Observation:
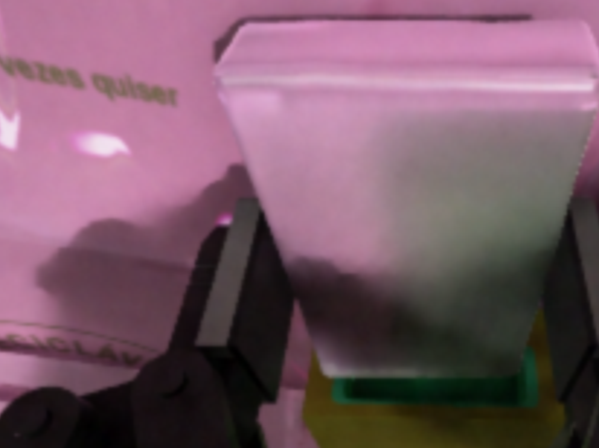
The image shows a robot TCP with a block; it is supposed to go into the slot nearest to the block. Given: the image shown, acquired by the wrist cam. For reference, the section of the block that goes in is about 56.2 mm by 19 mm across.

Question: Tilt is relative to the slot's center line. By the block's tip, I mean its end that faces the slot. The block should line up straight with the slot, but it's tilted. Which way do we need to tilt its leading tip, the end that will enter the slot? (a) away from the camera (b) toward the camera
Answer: a

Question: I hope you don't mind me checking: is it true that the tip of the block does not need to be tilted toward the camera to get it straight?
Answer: Yes

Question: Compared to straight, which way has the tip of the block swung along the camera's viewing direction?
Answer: Toward the camera

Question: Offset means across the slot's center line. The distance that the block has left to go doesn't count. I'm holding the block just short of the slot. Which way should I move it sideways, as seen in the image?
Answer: Right.

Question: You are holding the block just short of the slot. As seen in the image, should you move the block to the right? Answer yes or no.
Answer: Yes
